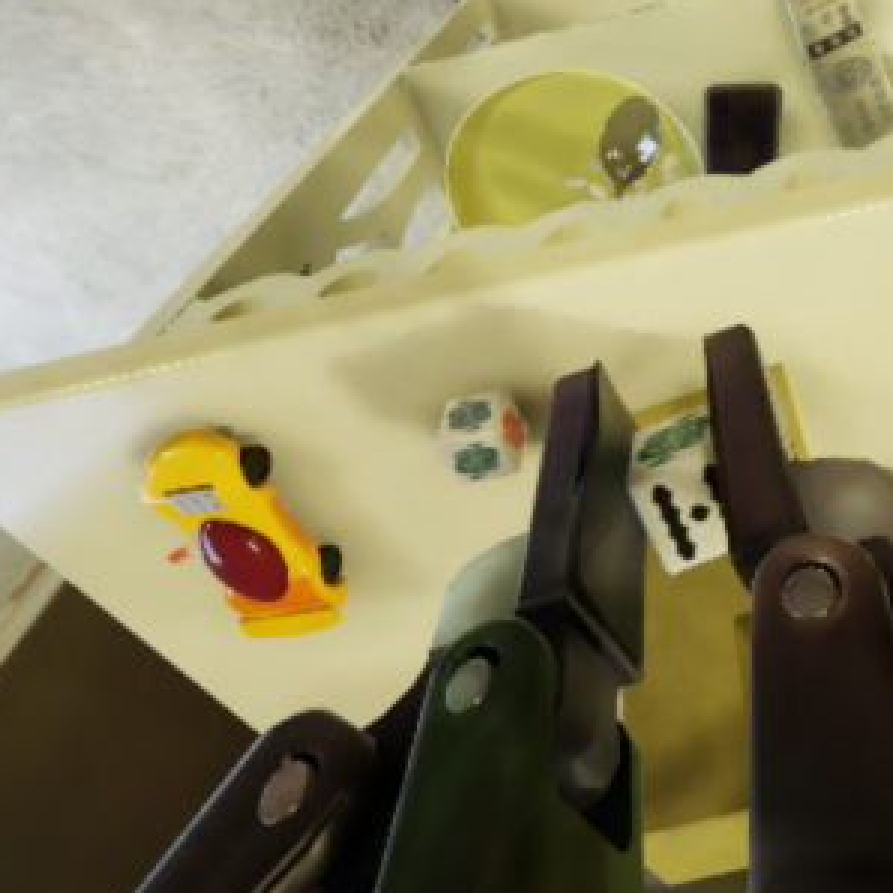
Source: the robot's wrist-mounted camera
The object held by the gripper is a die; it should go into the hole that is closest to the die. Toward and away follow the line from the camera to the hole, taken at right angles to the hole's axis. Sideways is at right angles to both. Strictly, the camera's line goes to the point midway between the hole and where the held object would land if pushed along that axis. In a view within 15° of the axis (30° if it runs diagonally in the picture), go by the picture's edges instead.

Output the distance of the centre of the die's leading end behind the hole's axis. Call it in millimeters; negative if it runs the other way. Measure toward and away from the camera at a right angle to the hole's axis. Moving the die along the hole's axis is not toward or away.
4
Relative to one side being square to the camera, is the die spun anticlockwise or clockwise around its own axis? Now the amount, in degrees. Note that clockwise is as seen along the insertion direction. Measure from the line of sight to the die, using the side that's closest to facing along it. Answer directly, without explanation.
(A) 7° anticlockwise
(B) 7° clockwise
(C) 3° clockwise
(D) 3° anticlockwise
B
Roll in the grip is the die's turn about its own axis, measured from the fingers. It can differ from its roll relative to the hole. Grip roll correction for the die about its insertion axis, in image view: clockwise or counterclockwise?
clockwise
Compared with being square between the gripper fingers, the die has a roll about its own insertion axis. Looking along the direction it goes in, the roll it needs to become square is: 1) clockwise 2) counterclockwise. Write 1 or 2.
1
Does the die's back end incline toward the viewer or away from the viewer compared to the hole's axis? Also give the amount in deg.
Away, 17°
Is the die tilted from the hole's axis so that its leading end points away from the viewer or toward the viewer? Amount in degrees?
Toward, 17°
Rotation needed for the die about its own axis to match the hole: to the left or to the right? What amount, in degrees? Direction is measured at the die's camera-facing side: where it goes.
Left, 8°
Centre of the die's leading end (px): [713, 526]
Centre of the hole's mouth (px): [784, 650]
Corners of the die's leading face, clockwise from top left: [662, 515], [752, 480], [772, 539], [668, 580]
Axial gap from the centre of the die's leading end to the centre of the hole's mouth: 32 mm
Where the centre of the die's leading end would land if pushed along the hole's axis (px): [774, 630]
